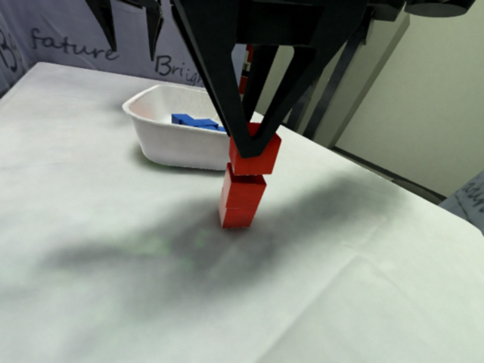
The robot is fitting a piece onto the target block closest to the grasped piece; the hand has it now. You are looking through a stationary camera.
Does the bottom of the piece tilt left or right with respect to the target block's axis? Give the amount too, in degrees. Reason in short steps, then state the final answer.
Bottom at [249, 164]
30 mm back along its center line: [254, 130]
If it were straight, that would be at [258, 130]
The difference has a component of 3.9 px left
At about 1.33 px/mm, that's 3.9 / 1.33 = 2.9 mm
Its top leans asin(2.9 / 30) = 6° that way, so its bottom points right
So: Right, 6°

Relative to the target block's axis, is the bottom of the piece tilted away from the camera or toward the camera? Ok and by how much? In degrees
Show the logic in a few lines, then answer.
If it were straight, the piece would be seen about 61° from end-on
It's seen about 57° from end-on
Its top leans 61 - 57 = 4° toward the camera, so its bottom points away from the camera
So: Away, 4°

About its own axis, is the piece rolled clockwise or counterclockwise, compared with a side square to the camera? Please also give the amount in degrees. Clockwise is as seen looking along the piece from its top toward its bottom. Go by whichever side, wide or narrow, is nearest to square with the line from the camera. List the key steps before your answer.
Across its bottom, its midline runs from [231, 164] to [266, 164]
Square to the camera, that would run from [231, 161] to [267, 167]
So it's rolled about 18° counterclockwise
So: Counterclockwise, 18°

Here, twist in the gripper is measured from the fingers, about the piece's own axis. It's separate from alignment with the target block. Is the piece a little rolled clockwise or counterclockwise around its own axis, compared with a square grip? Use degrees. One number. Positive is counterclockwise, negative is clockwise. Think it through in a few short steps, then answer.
Across its bottom, its midline runs from [231, 164] to [266, 164]
Square in the fingers, that would run from [231, 166] to [265, 162]
So it's rolled about 8° clockwise
So: -8
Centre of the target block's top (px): [246, 172]
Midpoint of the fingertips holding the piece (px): [242, 145]
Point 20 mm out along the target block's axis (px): [252, 152]
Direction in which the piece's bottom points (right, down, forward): [-0.12, 0.77, 0.63]
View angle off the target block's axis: 58°
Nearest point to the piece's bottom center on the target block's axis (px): [248, 164]
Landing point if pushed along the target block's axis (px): [246, 172]
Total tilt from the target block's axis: 7°
